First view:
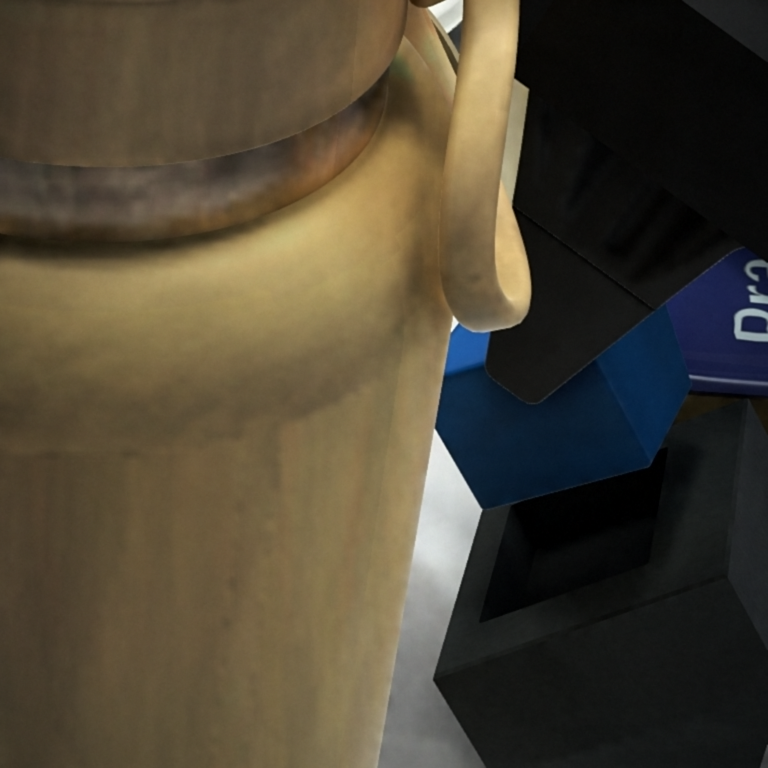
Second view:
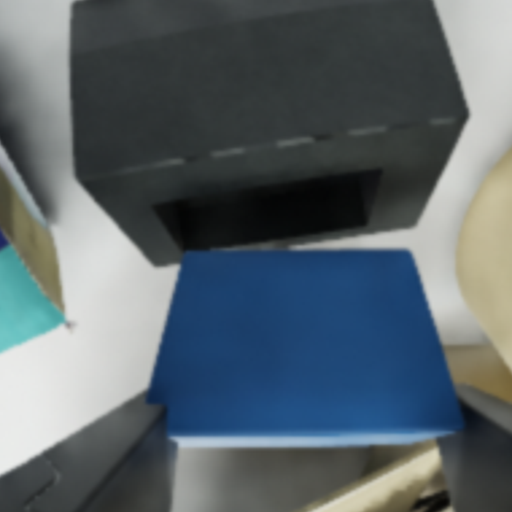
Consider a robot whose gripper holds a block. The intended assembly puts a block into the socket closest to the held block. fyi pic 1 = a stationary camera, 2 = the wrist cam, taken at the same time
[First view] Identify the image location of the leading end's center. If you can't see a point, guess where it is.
(589, 448)
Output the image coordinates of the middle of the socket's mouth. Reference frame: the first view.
(575, 532)
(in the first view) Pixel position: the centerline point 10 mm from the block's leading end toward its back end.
(569, 399)
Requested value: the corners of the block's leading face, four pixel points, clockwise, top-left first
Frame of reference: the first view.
(534, 430), (694, 385), (651, 468), (481, 513)
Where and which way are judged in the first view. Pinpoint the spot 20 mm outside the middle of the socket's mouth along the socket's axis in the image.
(527, 446)
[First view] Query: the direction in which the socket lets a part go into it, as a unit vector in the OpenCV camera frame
[0.48, 0.81, 0.34]
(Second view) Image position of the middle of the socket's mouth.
(271, 216)
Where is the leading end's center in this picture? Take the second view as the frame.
(292, 279)
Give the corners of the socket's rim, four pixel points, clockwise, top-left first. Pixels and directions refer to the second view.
(149, 204), (383, 167), (367, 226), (183, 255)
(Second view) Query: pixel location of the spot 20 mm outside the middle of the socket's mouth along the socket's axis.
(286, 313)
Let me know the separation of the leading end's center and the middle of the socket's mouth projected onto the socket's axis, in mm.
16.1 mm
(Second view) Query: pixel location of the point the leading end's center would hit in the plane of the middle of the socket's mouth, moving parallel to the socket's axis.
(278, 195)
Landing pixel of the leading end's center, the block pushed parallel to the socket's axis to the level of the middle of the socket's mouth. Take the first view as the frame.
(628, 518)
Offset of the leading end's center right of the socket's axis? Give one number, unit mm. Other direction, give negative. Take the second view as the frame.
2.1
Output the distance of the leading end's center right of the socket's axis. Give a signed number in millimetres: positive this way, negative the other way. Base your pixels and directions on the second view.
2.1
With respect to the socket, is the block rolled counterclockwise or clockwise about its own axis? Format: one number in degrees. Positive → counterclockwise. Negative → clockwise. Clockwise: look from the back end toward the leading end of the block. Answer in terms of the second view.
-5.0
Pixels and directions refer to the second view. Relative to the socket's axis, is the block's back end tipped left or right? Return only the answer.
left
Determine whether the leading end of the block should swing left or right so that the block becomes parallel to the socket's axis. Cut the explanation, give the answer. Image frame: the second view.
left
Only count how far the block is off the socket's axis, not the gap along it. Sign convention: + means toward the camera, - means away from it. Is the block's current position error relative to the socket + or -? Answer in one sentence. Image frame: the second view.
The error is +.
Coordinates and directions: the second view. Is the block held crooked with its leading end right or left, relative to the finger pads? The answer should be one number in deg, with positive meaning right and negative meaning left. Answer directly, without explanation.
-0.6
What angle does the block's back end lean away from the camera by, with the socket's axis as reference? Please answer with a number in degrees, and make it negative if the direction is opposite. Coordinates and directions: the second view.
-3.9
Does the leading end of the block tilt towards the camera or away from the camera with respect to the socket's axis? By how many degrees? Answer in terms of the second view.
away, 3.9 degrees
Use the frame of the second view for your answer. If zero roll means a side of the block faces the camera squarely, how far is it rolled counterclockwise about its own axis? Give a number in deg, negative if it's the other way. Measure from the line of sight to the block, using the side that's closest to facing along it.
-4.0
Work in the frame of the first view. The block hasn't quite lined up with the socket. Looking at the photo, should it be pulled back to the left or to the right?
It should be pulled back to the left.
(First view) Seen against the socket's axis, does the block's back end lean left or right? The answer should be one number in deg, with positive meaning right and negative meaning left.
6.0
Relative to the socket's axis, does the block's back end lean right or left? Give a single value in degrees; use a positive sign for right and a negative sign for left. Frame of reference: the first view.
6.0
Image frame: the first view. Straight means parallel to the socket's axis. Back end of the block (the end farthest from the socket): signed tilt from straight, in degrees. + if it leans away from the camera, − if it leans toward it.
5.2°
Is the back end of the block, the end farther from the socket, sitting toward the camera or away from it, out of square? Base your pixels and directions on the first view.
Away from it
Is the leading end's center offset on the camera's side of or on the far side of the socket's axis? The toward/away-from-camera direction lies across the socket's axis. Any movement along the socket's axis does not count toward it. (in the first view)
camera's side
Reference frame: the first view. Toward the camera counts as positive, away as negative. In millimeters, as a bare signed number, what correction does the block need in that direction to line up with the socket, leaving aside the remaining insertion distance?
-5.8
